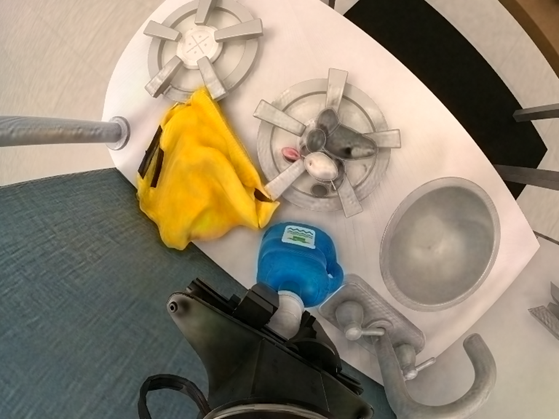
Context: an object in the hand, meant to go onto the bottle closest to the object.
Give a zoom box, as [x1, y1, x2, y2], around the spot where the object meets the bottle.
[260, 260, 360, 360]
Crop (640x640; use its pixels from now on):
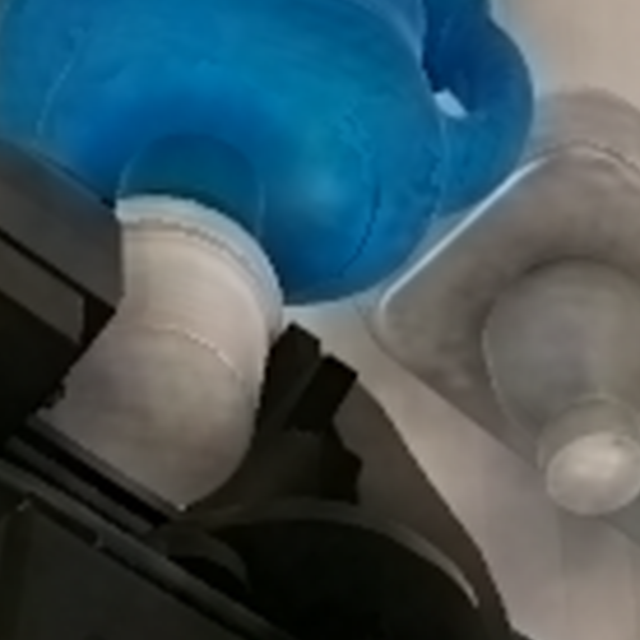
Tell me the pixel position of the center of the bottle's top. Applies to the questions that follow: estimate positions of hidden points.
[182, 253]
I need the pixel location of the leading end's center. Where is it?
[154, 310]
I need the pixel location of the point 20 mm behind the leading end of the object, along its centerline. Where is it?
[145, 402]
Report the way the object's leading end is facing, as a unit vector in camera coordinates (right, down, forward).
[0.06, -0.05, 1.00]
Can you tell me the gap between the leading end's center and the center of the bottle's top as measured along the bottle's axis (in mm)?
6.9 mm
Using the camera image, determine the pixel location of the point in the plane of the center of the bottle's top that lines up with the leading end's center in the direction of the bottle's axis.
[161, 275]
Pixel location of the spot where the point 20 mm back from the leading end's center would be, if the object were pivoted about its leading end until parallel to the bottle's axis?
[131, 428]
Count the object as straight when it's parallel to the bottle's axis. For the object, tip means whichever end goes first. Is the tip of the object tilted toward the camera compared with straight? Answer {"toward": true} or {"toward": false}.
{"toward": false}
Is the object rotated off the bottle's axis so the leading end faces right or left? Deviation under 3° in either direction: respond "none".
none
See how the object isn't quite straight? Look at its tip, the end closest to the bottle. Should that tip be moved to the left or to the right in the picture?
Right
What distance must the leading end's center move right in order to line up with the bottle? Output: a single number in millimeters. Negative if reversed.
1.6
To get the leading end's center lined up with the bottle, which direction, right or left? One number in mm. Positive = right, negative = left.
1.6
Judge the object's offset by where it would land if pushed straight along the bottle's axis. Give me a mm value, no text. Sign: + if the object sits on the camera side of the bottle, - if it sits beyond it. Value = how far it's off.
-3.0
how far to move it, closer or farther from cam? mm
closer, 3.0 mm
